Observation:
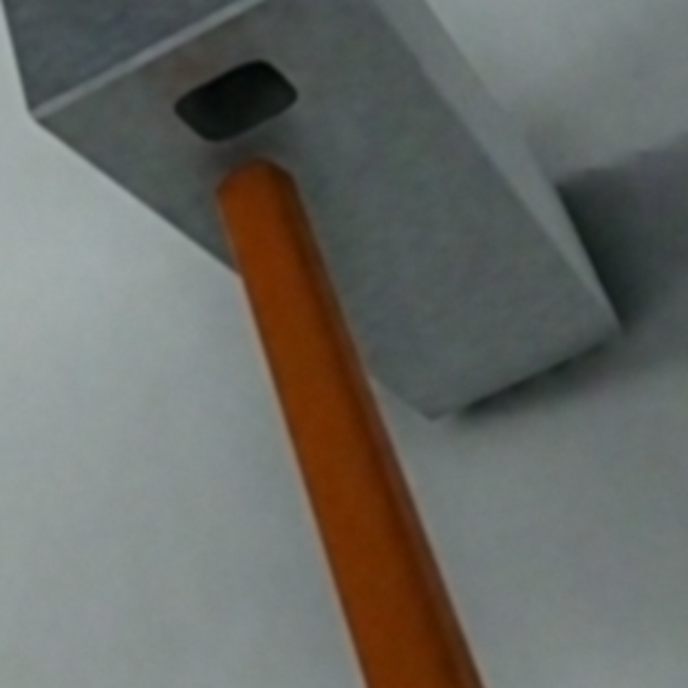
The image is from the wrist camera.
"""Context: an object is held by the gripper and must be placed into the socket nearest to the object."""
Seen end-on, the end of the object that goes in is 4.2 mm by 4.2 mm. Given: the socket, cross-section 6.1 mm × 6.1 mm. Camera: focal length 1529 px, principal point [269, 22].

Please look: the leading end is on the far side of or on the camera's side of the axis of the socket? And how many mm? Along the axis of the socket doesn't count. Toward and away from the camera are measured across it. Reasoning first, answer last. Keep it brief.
Leading end at [251, 178], socket at [236, 102]
Gap along the axis ≈ 1.2 mm
Pushed straight in, it lands at [245, 160]
Its miss has a component of 58.3 px away from the camera
Scale that way ≈ 9.34 px/mm
Offset = 58.3 / 9.34 = 6.2 mm
=> far side, 6.2 mm

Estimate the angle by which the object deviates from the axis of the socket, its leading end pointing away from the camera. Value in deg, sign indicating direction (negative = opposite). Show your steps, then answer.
Leading end at [251, 178]
20 mm back along its center line: [363, 506]
If it were straight, that would be at [362, 508]
The difference has a component of 1.7 px towards the camera
At about 6.33 px/mm, that's 1.7 / 6.33 = 0.3 mm
Its tail end leans asin(0.3 / 20) = 1° that way, so its leading end points away from the camera
=> +1

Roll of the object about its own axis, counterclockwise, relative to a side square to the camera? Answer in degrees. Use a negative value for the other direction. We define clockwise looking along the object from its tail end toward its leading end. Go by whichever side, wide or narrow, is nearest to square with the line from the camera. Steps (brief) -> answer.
Across its leading end, its midline runs from [223, 195] to [280, 161]
Square to the camera, that would run from [218, 189] to [285, 167]
So it's rolled about 23° counterclockwise
=> +23

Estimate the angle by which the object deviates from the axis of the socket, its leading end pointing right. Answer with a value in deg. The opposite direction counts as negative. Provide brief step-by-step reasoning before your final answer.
Leading end at [251, 178]
20 mm back along its center line: [363, 506]
If it were straight, that would be at [362, 508]
The difference has a component of 1.5 px right
At about 20.05 px/mm, that's 1.5 / 20.05 = 0.1 mm
Its tail end leans asin(0.1 / 20) = 0° that way
=> 0

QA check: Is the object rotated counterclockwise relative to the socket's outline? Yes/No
Yes

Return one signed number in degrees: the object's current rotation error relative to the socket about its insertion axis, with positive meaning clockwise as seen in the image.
-7

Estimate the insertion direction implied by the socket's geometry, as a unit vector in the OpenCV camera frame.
[-0.28, -0.77, 0.58]

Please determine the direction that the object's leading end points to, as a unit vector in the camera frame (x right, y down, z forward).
[-0.29, -0.76, 0.59]
